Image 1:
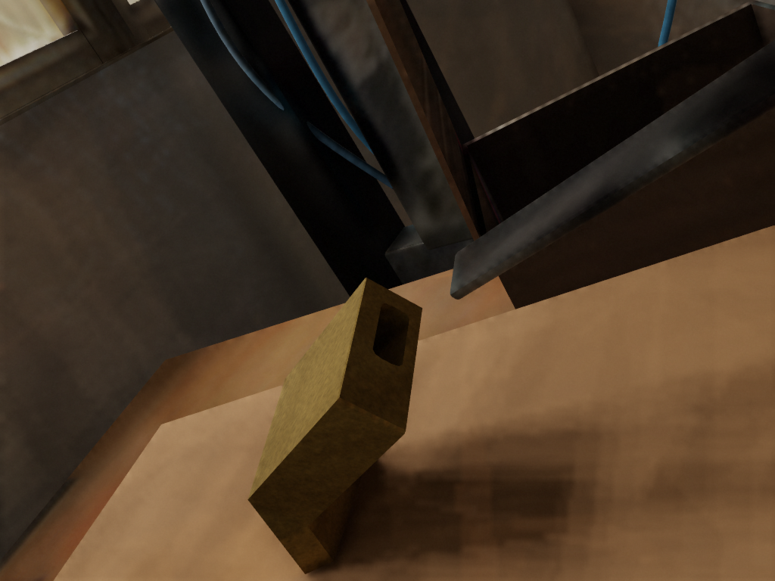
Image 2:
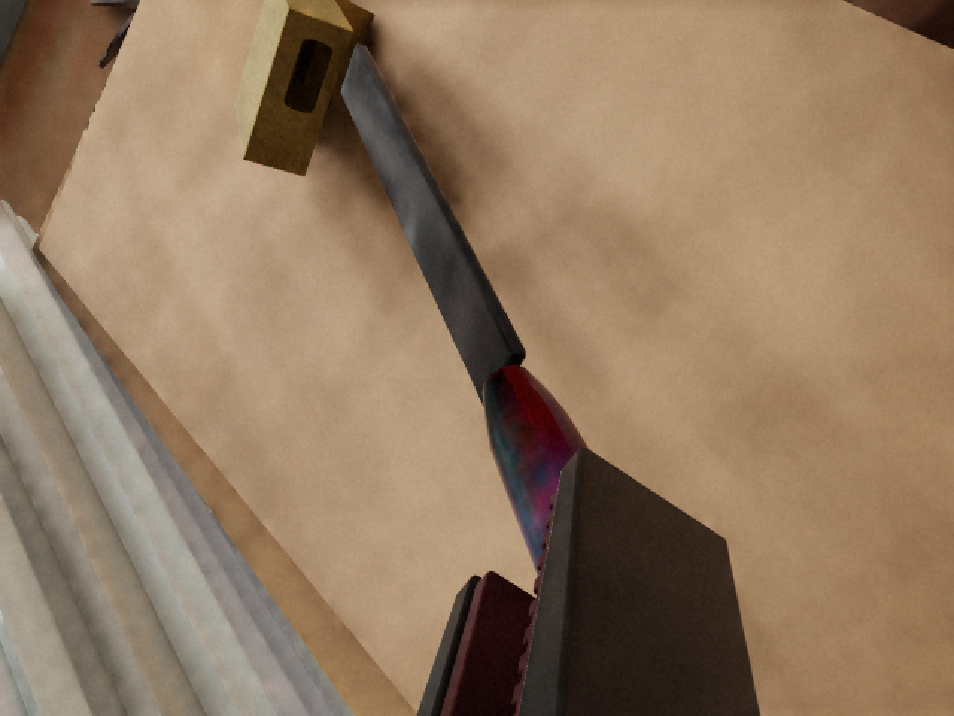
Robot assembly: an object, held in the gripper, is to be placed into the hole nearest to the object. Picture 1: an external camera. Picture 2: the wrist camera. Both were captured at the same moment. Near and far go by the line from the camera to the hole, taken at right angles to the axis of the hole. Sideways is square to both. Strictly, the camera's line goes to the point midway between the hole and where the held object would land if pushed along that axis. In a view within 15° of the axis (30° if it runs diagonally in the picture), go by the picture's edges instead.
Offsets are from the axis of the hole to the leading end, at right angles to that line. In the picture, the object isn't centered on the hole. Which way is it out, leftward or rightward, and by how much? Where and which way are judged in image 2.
Rightward, 10.4 mm
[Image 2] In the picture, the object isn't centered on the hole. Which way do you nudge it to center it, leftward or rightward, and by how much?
Leftward, 10.4 mm
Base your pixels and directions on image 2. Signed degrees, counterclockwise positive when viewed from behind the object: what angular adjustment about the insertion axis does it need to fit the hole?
-4
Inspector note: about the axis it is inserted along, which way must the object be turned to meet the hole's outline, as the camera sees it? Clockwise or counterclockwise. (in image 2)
clockwise
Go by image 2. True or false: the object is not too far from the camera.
True
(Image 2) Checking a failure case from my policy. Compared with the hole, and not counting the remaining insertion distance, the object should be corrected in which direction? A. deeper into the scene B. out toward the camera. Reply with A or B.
A
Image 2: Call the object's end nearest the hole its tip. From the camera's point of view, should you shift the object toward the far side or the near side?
The far side
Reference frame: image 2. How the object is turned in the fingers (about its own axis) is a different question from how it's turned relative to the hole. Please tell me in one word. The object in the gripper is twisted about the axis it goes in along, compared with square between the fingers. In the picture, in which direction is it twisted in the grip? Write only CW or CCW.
CCW
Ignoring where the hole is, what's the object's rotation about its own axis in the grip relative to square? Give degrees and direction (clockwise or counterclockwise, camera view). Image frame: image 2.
12° counterclockwise
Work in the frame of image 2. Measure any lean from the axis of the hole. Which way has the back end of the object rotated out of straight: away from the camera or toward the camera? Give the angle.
Away from the camera, 13°
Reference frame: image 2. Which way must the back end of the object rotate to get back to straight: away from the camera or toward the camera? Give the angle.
Toward the camera, 13°
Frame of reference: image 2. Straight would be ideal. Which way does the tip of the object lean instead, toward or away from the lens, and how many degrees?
Toward the lens, 13°
